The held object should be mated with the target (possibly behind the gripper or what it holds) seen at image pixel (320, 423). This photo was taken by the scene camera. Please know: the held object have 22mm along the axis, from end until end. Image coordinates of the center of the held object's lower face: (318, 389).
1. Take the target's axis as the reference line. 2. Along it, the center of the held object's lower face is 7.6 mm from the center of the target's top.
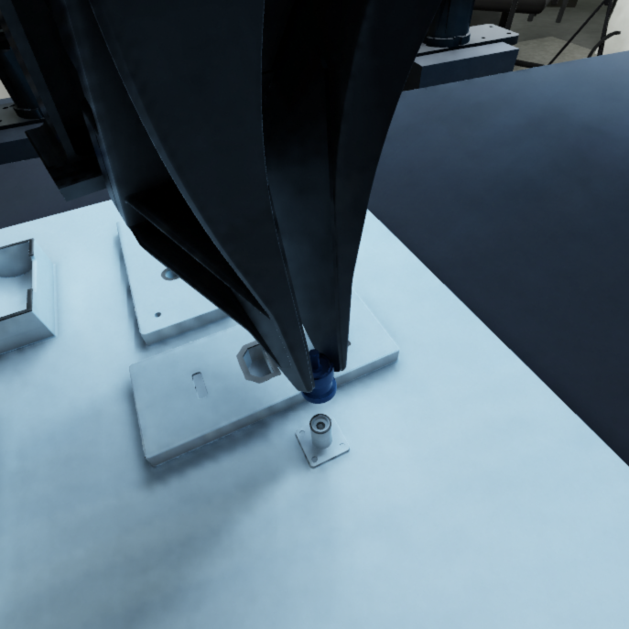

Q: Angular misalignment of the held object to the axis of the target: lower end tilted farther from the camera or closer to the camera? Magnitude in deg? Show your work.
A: If it were straight, the held object would be seen about 31° from end-on
It's seen about 36° from end-on
Its back end leans 36 - 31 = 5° farther from the camera, so its lower end points closer to the camera
So: 5° closer

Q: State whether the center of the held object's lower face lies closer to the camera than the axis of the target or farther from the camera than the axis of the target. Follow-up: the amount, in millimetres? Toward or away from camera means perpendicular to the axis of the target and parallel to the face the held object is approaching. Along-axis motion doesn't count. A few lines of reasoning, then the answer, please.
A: Lower end at (318, 389), target at (320, 423)
Gap along the axis ≈ 7.6 mm
Pushed straight on, it lands at (319, 399)
Its miss has a component of 23.9 px farther from the camera
Scale that way ≈ 2.32 px/mm
Offset = 23.9 / 2.32 = 10.3 mm
So: 10.3 mm farther
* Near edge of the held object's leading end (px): (320, 404)
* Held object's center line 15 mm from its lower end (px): (315, 364)
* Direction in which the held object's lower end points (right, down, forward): [0.09, 0.69, 0.72]
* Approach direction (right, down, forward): [0.05, 0.63, 0.78]
